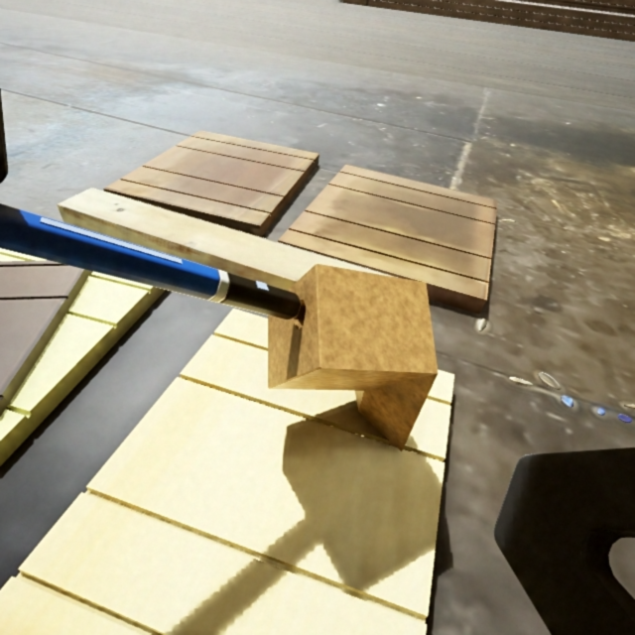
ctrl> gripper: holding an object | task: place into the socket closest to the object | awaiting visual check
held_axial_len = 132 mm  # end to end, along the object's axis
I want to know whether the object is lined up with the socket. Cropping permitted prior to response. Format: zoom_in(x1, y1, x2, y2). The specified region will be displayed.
zoom_in(190, 230, 320, 360)
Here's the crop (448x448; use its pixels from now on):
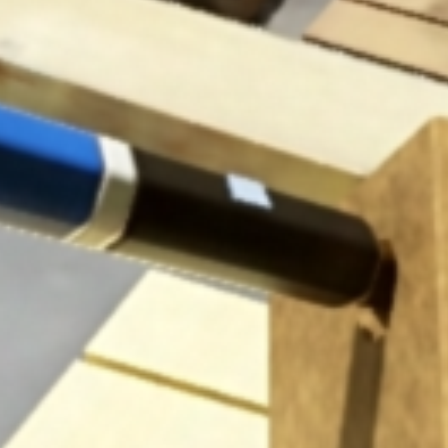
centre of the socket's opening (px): [376, 290]
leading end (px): [365, 267]
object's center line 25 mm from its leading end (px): [87, 190]
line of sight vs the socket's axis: 67°
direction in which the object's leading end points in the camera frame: [0.78, 0.21, 0.59]
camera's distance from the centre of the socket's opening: 11.2 cm
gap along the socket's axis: 1 mm
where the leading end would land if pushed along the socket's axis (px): [376, 269]

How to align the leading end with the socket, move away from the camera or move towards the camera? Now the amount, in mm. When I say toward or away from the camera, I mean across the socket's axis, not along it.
0 mm

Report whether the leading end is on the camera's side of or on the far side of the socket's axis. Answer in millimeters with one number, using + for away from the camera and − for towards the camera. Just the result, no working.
0

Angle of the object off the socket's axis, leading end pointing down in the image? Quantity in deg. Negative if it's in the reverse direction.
7

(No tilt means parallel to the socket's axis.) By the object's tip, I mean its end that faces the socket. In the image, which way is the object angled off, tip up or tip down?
Tip down

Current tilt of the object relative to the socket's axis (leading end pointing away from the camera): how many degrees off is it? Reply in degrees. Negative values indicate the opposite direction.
11

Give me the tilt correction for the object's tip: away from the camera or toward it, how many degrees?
Toward the camera, 11°
